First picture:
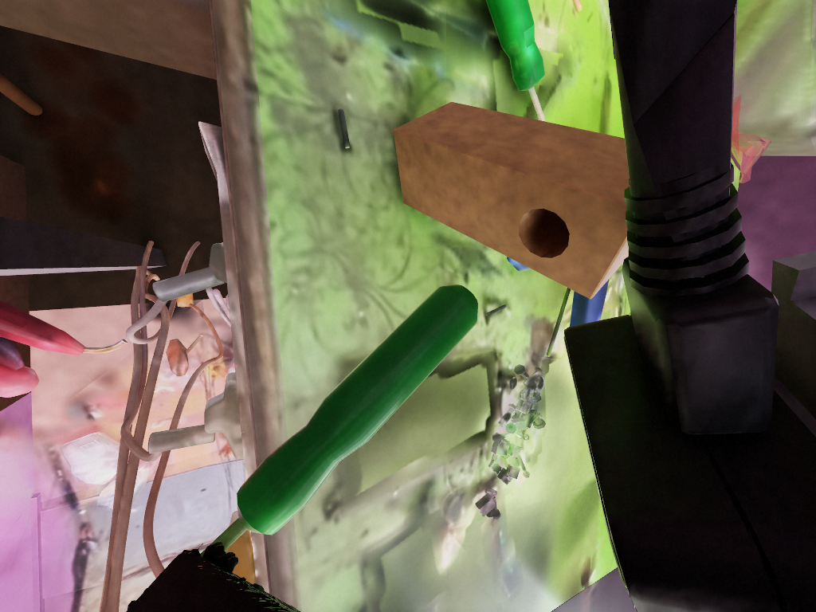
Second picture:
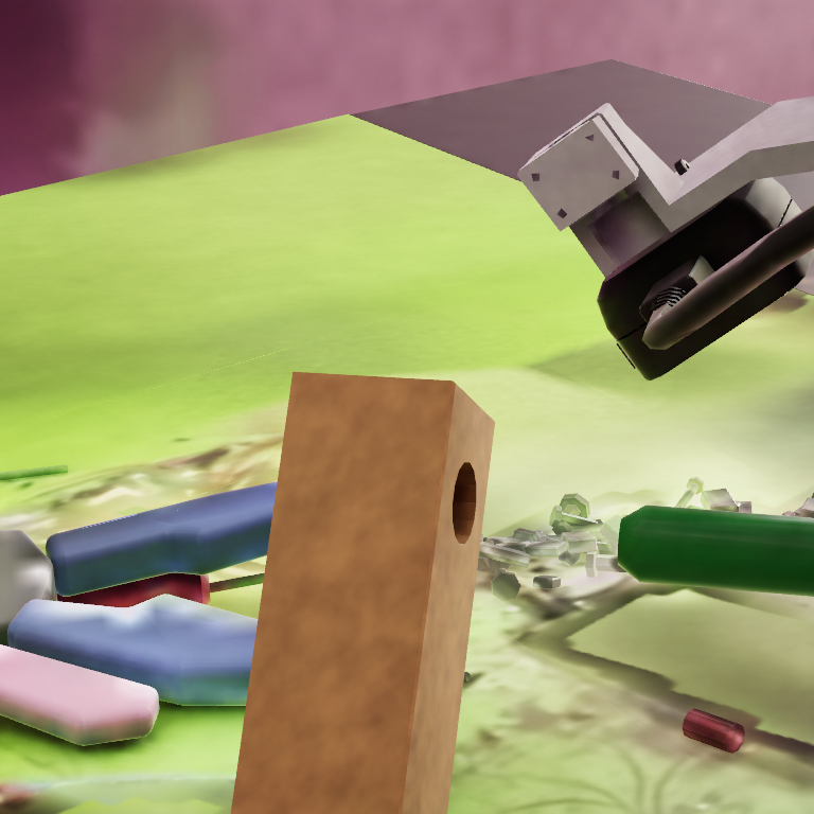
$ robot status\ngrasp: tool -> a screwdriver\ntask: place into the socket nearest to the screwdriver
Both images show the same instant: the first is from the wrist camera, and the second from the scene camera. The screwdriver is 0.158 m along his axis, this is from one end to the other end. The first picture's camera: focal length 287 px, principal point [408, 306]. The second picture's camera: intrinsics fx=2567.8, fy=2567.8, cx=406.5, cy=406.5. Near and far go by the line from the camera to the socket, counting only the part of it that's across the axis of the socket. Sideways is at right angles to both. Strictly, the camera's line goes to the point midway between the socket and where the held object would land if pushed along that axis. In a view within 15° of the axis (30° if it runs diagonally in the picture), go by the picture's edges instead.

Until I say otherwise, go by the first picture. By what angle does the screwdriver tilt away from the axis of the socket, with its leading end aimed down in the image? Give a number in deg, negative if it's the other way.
-4
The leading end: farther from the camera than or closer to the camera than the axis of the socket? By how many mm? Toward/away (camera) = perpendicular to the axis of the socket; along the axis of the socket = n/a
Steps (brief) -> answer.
The first picture: leading end at [465, 296], socket at [542, 234]
The second picture: leading end at [619, 541], socket at [464, 503]
Let g be the gap along the axis, d the offset away from the first picture's camera, and s the offset downward in the first picture
s ≈ -1.1 mm
In the first picture it looks 28.4 mm out along the axis: 0.66 g + 0.75 d + 0.01 s = 28.4
In the second picture it looks 34.0 mm out along the axis: 0.96 g + 0.22 d + 0.17 s = 34.0
Solving: g = 33.7 mm, d = 8.2 mm
Answer: 8.2 mm farther
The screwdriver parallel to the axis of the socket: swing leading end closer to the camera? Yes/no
No
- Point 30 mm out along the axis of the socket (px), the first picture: [486, 282]
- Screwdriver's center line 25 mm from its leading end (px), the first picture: [412, 349]
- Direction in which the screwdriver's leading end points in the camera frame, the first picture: [0.70, -0.66, 0.28]
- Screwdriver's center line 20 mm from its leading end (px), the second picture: [712, 548]
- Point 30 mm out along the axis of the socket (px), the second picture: [598, 512]
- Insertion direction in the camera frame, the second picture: [-0.95, -0.06, 0.30]
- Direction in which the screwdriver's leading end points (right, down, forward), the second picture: [-0.98, -0.07, 0.19]
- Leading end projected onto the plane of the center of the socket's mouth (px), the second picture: [469, 530]
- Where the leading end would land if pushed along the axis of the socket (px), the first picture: [525, 244]
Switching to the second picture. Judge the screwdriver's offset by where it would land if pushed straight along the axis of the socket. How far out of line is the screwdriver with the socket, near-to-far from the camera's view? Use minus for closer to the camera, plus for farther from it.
+5.8 mm
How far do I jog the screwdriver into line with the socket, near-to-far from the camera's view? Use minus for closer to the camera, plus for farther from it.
-5.8 mm
